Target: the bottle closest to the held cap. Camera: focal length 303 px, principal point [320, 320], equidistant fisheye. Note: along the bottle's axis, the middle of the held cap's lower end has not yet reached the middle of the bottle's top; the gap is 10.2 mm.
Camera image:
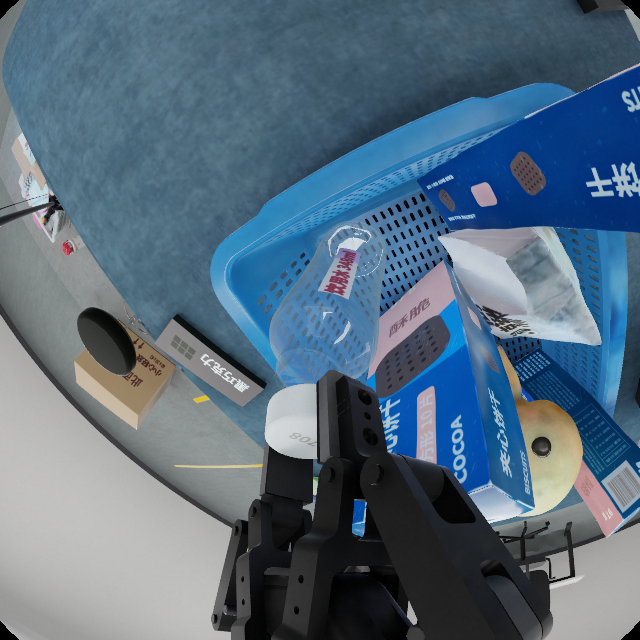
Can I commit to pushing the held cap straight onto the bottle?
No. Tilt the held cap's rear end 14.7 degrees left, pivoting on its leading end. Move the held cap 0.0048 m left. Then slide it straight on.
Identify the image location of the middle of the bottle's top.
[305, 387]
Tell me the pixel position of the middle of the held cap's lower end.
[309, 408]
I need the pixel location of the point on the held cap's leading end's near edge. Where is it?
[319, 382]
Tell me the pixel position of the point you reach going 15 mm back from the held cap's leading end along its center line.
[309, 438]
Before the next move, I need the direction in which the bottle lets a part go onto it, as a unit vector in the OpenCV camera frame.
[0.23, -0.56, 0.80]
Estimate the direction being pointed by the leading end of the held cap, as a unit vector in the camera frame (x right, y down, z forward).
[-0.02, -0.62, 0.79]
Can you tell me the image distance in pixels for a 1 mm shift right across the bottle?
2.2
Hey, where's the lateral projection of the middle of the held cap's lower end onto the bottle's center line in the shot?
[298, 404]
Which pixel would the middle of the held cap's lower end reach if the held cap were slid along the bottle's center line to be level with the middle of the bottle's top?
[315, 391]
